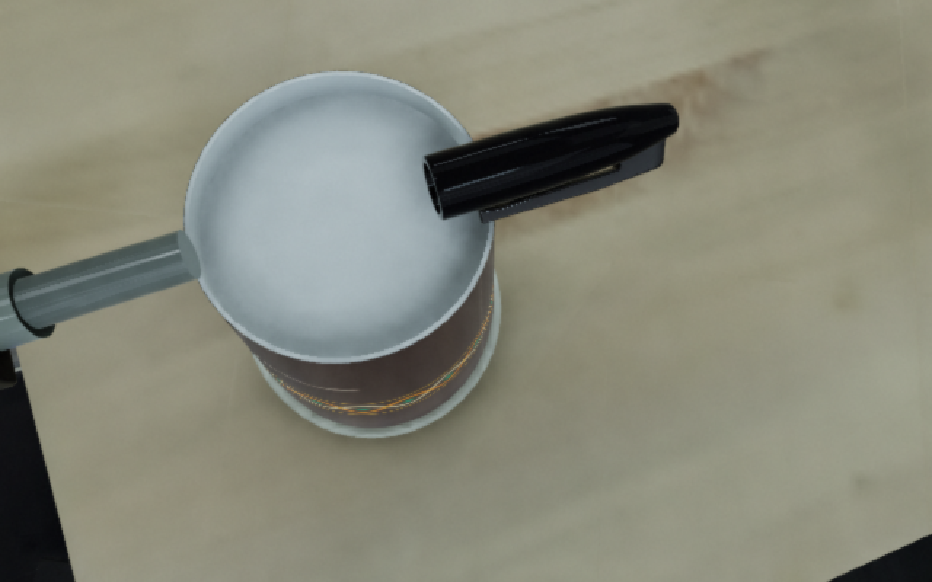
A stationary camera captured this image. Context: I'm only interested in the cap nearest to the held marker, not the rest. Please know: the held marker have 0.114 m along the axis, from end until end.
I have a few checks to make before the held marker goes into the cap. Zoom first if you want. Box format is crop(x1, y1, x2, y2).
crop(10, 0, 560, 550)
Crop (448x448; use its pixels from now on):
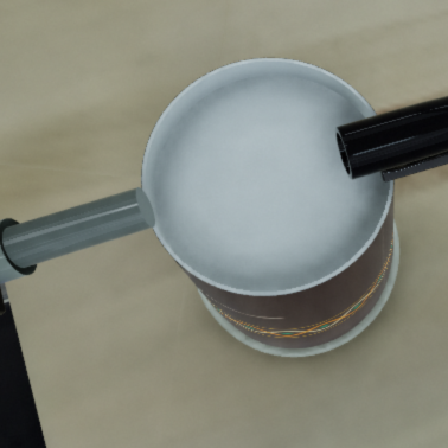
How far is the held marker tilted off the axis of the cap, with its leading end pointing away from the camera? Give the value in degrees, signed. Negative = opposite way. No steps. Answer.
-3
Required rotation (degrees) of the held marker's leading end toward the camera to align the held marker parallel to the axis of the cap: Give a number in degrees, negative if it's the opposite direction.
-3
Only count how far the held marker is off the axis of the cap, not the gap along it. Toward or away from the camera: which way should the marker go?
Away from the camera
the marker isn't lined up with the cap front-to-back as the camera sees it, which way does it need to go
back, away from the camera
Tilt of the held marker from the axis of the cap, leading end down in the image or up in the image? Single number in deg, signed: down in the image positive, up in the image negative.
-1
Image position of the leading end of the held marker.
[145, 207]
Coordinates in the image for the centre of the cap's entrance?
[343, 153]
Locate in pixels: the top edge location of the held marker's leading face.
[138, 187]
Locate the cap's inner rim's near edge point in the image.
[346, 153]
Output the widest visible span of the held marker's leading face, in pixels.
43 px
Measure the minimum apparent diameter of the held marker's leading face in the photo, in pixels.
12 px
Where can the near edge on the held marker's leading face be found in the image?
[139, 209]
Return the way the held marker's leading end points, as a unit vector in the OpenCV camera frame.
[0.95, -0.31, 0.08]
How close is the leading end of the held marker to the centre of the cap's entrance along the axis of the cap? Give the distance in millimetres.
44.5 mm
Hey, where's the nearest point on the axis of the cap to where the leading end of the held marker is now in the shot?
[154, 209]
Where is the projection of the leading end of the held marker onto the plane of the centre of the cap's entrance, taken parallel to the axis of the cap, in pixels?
[345, 148]
